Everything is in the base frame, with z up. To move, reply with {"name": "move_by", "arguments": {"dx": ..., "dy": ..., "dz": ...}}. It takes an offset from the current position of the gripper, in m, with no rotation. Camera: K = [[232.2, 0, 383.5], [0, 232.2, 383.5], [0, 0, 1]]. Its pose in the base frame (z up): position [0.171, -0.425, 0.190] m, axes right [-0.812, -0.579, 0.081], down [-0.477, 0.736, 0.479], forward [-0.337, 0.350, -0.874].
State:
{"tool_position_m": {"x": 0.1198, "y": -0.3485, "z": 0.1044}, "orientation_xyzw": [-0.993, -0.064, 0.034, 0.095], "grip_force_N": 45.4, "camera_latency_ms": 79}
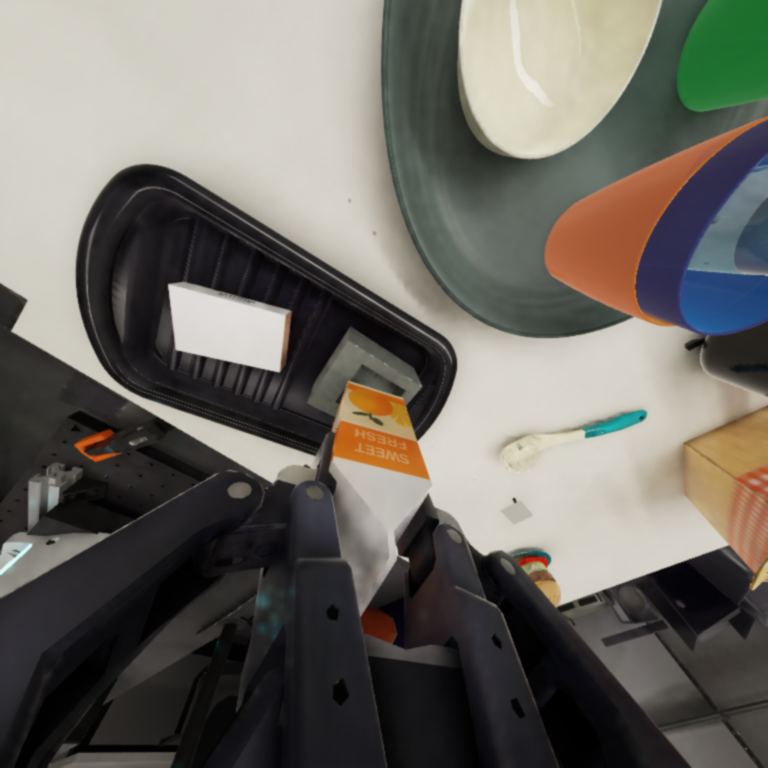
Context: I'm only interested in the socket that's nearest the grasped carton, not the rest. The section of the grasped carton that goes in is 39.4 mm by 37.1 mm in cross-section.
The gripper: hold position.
{"name": "move_by", "arguments": {"dx": 0.0000, "dy": 0.0000, "dz": 0.0000}}
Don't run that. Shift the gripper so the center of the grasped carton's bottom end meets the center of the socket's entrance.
{"name": "move_by", "arguments": {"dx": -0.0021, "dy": -0.0019, "dz": -0.0202}}
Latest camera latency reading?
79 ms
